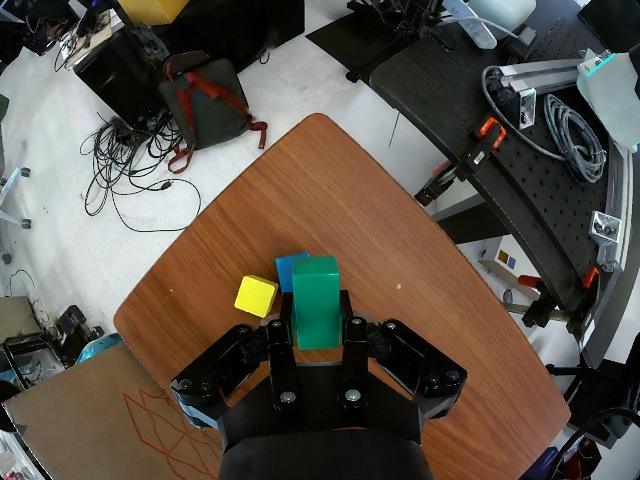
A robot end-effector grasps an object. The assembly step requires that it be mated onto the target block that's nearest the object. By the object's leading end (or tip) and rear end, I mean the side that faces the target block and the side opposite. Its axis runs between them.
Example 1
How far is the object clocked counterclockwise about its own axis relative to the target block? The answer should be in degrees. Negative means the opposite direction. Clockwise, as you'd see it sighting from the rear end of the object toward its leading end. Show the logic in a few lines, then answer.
Across its leading end, its midline runs from (296, 293) to (335, 292)
Matched to the target block, that would run from (297, 296) to (335, 289)
So it's rolled about 10° clockwise
=> -10
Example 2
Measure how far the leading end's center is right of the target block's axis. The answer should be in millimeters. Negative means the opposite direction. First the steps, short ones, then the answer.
Leading end at (316, 293), target block at (299, 290)
Gap along the axis ≈ 23.6 mm
Pushed straight on, it lands at (315, 290)
Its miss has a component of 16.8 px right
Scale that way ≈ 1.21 px/mm
Offset = 16.8 / 1.21 = 13.9 mm
=> 13.9
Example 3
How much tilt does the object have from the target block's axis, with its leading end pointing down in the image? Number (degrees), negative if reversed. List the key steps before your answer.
Leading end at (316, 293)
20 mm back along its center line: (316, 307)
If it were straight, that would be at (316, 296)
The difference has a component of 11.9 px down in the image
At about 1.47 px/mm, that's 11.9 / 1.47 = 8.1 mm
Its rear end leans asin(8.1 / 20) = 24° that way, so its leading end points up in the image
=> -24
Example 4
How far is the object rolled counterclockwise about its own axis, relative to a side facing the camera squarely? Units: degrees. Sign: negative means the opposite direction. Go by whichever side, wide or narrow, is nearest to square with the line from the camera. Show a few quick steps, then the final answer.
Across its leading end, its midline runs from (296, 293) to (335, 292)
Square to the camera, that would run from (296, 293) to (335, 292)
So it's rolled about 0°
=> 0
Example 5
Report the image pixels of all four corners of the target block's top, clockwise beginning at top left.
(274, 258), (308, 251), (323, 322), (289, 328)
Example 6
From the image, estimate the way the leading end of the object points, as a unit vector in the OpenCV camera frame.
[-0.03, -0.32, 0.95]
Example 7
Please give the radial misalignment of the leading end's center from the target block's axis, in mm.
13.9 mm
